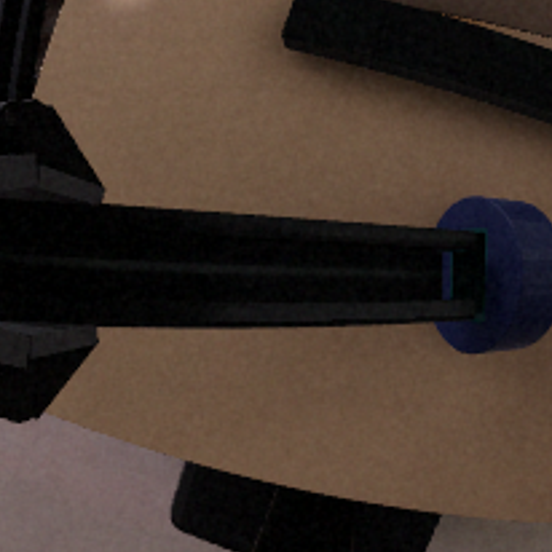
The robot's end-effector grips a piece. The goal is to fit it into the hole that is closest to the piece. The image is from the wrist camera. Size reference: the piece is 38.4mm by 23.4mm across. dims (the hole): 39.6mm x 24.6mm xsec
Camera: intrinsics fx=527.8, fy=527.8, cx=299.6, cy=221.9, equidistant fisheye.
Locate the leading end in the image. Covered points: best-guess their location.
[457, 276]
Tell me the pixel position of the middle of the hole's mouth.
[467, 275]
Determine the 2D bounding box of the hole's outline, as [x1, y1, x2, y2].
[450, 231, 485, 319]
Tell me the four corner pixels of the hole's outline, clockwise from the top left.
[453, 233], [485, 231], [483, 319], [450, 314]
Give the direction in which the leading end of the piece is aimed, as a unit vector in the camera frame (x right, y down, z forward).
[0.91, 0.06, 0.42]
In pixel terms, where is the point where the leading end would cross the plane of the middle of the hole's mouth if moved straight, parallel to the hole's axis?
[478, 276]
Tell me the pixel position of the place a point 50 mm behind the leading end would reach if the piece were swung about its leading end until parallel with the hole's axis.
[358, 275]
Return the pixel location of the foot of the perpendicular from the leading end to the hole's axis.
[447, 275]
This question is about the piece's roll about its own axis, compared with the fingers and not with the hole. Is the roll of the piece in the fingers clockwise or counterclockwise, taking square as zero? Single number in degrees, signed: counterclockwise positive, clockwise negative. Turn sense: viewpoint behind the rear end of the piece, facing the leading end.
0
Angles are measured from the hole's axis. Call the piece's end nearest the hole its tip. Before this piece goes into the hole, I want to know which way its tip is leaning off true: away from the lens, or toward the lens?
Away from the lens
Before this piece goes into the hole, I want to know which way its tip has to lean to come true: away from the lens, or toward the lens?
Toward the lens
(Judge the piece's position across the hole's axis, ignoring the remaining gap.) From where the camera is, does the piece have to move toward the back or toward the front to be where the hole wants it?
back
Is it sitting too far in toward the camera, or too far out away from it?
Too far in toward the camera
